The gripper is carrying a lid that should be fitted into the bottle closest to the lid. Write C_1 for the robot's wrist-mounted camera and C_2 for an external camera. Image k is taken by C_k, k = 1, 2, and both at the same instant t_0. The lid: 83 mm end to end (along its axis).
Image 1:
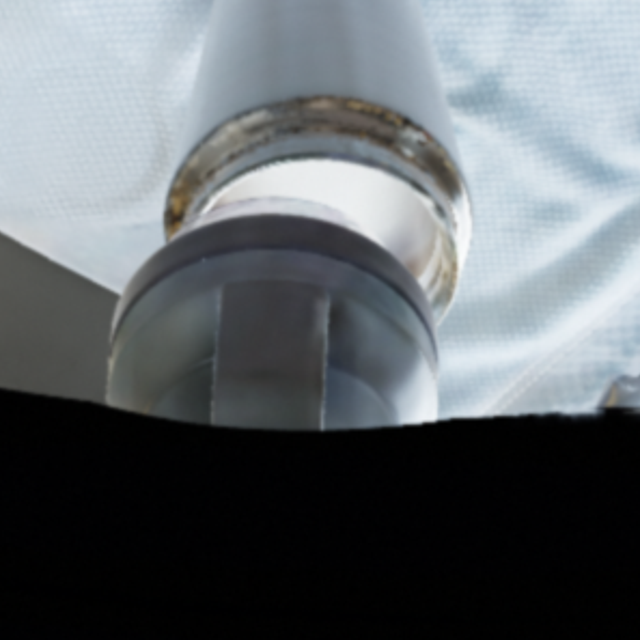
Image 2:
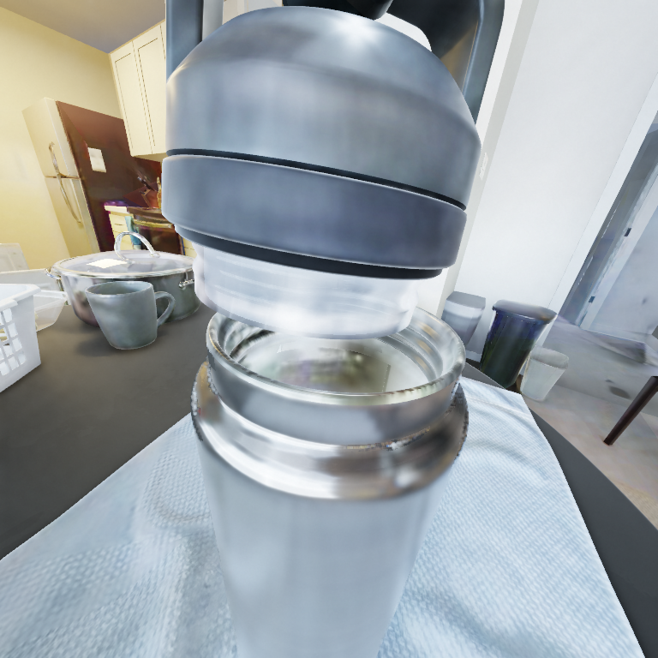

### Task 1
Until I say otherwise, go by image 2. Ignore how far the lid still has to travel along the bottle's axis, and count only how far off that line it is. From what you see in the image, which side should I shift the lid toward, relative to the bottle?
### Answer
The right

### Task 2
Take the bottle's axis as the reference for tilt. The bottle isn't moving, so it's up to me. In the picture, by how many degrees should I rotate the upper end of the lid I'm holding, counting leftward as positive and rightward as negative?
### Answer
5°

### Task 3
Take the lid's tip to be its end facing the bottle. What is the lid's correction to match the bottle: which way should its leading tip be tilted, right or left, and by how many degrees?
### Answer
Right, 5 degrees

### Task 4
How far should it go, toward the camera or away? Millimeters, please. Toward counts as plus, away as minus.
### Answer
+9.0 mm

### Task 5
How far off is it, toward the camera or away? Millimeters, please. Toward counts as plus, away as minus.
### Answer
-9.0 mm
